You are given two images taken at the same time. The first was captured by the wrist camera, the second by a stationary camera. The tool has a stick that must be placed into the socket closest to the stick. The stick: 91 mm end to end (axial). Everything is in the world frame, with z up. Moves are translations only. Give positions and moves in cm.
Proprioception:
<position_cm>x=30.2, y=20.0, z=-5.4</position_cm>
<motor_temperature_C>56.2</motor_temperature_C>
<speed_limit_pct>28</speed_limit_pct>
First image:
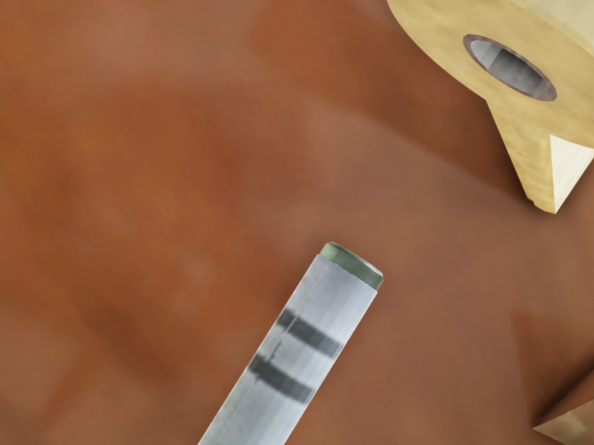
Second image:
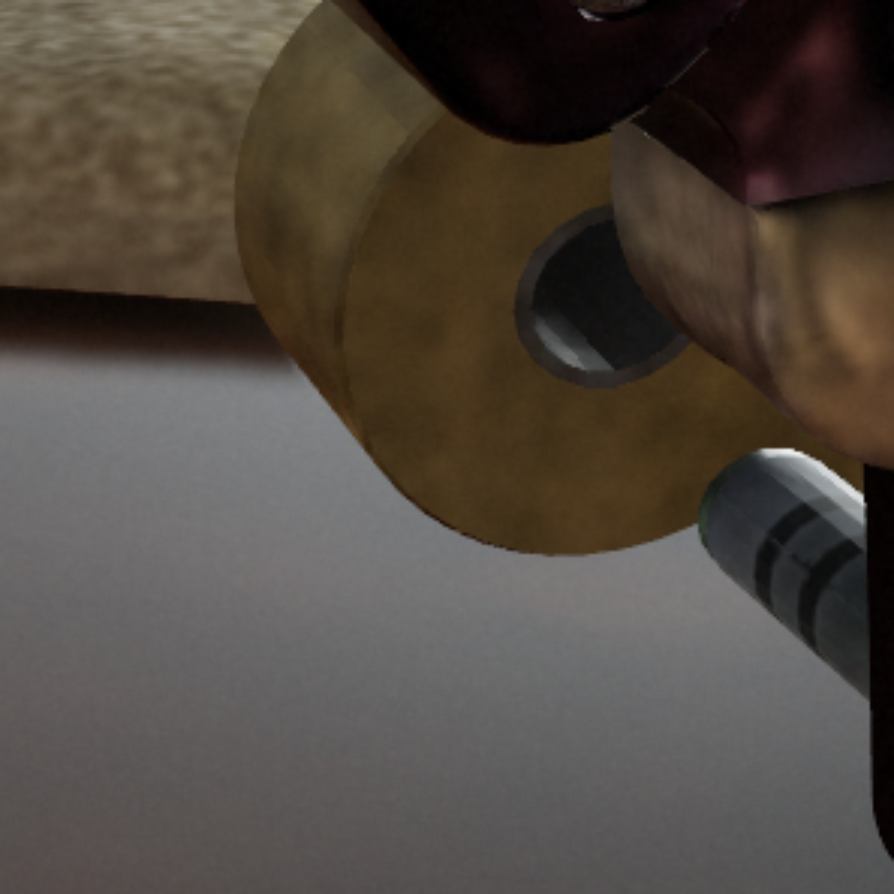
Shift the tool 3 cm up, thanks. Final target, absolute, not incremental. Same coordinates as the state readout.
x=30.2, y=20.0, z=-2.4
